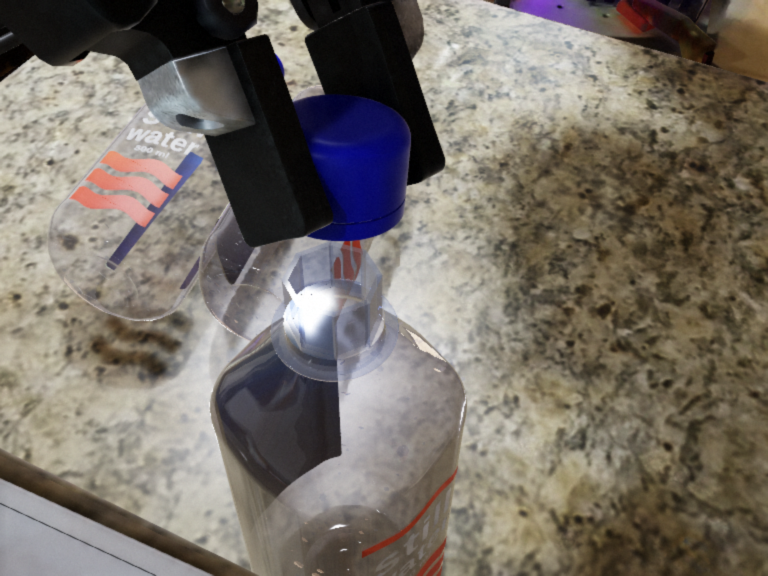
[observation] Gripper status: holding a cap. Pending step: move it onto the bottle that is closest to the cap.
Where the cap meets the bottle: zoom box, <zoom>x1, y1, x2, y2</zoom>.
<zoom>210, 70, 530, 390</zoom>
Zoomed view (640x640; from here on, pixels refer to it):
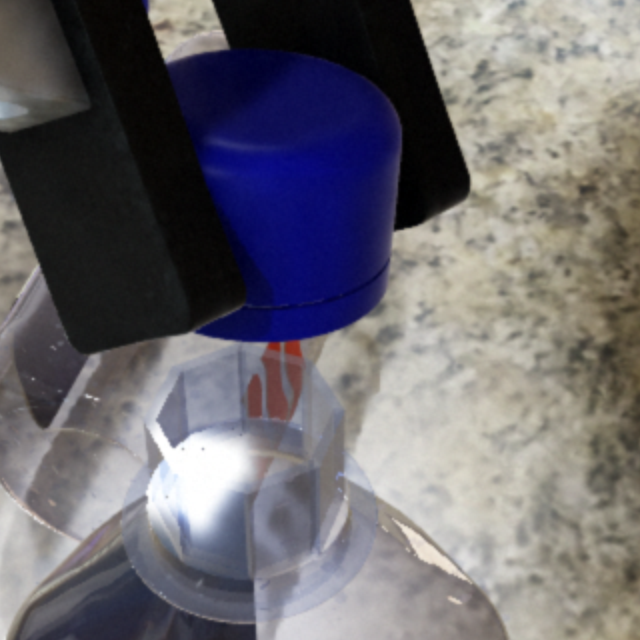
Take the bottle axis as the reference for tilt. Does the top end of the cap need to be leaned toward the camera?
Yes
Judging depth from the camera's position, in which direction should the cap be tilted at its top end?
Toward the camera's position
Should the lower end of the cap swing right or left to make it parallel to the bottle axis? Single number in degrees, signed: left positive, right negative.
-4
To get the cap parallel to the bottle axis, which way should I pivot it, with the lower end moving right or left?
right
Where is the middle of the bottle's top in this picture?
[244, 415]
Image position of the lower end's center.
[253, 271]
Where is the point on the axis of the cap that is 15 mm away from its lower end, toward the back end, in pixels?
[259, 144]
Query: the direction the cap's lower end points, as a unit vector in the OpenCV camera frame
[-0.07, 0.81, 0.58]
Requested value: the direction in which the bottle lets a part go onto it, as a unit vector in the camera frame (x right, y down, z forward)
[-0.01, 0.65, 0.76]
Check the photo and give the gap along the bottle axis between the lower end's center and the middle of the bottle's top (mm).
24 mm
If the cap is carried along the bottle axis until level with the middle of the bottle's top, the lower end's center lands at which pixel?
[259, 419]
